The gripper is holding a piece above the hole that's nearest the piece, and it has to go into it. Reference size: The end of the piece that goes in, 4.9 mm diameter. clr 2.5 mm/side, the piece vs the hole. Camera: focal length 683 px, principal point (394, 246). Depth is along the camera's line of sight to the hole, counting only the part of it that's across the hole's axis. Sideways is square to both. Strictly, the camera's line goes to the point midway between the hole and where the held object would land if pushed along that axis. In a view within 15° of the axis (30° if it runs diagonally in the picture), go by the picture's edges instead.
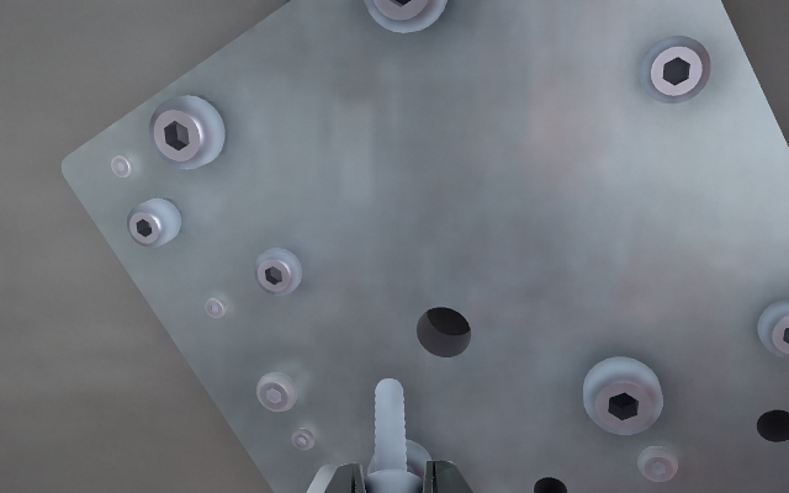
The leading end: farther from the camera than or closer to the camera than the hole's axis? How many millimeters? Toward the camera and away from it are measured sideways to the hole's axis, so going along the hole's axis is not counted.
Farther, 9.7 mm
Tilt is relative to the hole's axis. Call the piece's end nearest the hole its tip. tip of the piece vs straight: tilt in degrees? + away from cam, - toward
-3.7°
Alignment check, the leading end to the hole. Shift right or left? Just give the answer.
Right
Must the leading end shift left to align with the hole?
No
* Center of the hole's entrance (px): (443, 332)
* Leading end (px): (389, 388)
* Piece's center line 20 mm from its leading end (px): (391, 477)
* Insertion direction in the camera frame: [0.25, -0.32, 0.92]
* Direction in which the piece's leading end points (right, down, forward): [-0.02, -0.48, 0.88]
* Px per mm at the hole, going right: 5.6
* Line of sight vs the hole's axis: 27.9°
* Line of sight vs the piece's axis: 40.6°
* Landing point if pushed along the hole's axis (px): (401, 363)
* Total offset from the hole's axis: 10.7 mm
